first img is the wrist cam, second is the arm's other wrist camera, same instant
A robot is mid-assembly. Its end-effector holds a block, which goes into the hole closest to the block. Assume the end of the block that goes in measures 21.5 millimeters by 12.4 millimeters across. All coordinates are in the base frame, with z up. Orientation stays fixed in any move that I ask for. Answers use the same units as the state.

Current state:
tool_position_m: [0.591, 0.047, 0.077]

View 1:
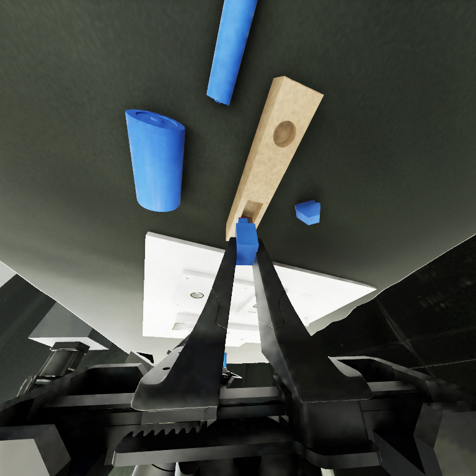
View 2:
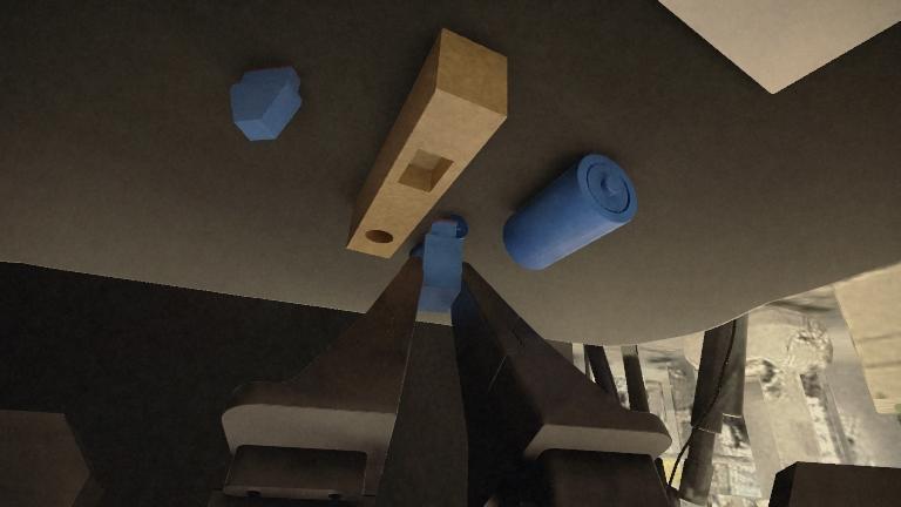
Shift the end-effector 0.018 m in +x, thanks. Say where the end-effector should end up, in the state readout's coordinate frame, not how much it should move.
[0.609, 0.047, 0.077]

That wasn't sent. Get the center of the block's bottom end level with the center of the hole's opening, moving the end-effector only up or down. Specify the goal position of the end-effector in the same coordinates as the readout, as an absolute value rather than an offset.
[0.591, 0.047, 0.055]
